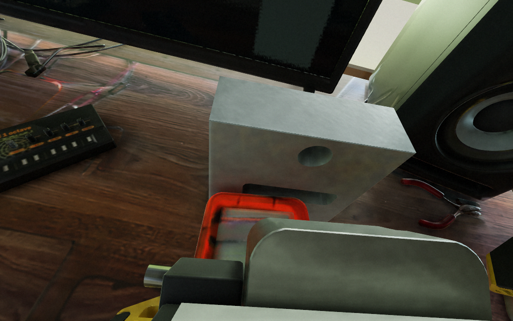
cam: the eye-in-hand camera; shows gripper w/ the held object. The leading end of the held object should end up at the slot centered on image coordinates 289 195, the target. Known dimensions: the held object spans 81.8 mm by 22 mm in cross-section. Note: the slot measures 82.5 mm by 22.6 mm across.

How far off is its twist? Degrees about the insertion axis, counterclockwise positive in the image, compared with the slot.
+6
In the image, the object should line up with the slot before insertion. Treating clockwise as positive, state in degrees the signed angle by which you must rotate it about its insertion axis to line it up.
+6°
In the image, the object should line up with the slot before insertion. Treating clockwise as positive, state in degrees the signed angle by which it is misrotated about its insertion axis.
-6°
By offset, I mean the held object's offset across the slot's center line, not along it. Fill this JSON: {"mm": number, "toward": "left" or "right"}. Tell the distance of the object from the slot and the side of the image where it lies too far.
{"mm": 27, "toward": "left"}
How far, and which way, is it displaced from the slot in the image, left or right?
27 mm left
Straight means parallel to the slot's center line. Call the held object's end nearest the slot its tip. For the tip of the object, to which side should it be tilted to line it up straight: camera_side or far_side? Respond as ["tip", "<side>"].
["tip", "camera_side"]
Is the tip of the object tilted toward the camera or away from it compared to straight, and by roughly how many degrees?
Away from the camera, 11°
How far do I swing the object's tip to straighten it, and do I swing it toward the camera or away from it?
11°, toward the camera
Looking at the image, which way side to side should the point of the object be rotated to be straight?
Right
